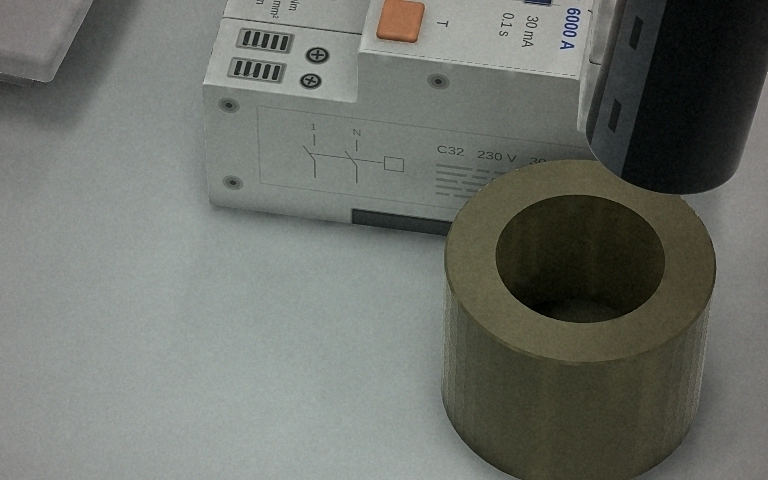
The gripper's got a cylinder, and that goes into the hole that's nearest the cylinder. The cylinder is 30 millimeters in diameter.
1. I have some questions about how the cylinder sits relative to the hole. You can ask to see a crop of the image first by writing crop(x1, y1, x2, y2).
crop(298, 0, 768, 470)
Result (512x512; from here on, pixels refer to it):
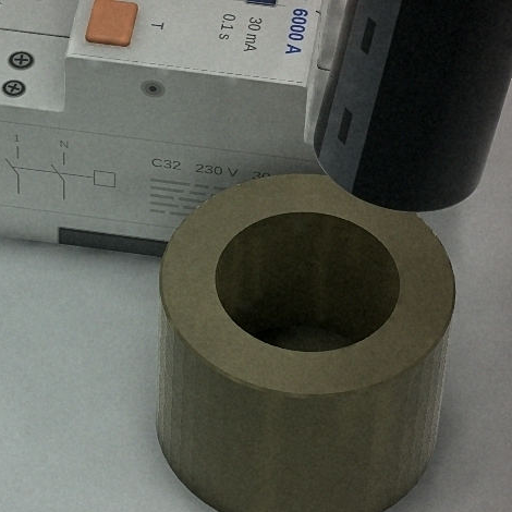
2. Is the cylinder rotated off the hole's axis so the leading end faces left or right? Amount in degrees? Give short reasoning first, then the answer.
Leading end at [396, 159]
30 mm back along its center line: [434, 22]
If it were straight, that would be at [410, 36]
The difference has a component of 22.9 px right
At about 6.02 px/mm, that's 22.9 / 6.02 = 3.8 mm
Its tail end leans asin(3.8 / 30) = 7° that way, so its leading end points left
Final answer: left, 7 deg
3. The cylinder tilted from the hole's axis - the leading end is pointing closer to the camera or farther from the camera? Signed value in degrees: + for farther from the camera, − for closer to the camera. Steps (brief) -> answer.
Leading end at [396, 159]
30 mm back along its center line: [434, 22]
If it were straight, that would be at [410, 36]
The difference has a component of 19.3 px farther from the camera
At about 4.21 px/mm, that's 19.3 / 4.21 = 4.6 mm
Its tail end leans asin(4.6 / 30) = 9° that way, so its leading end points closer to the camera
Final answer: -9
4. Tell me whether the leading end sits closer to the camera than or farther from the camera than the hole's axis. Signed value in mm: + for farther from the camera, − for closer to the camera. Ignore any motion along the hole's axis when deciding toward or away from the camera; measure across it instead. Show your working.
Leading end at [396, 159], hole at [307, 280]
Gap along the axis ≈ 30.2 mm
Pushed straight in, it lands at [384, 273]
Its miss has a component of 14.0 px farther from the camera
Scale that way ≈ 4.18 px/mm
Offset = 14.0 / 4.18 = 3.3 mm
Final answer: 3.3
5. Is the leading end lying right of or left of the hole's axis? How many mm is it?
right, 13.6 mm
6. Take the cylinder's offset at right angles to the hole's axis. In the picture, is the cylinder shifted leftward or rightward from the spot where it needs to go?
It's shifted rightward.
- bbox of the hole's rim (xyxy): [215, 212, 399, 351]
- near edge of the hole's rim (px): [299, 351]
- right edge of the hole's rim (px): [399, 289]
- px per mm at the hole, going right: 5.6
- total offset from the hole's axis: 14.0 mm
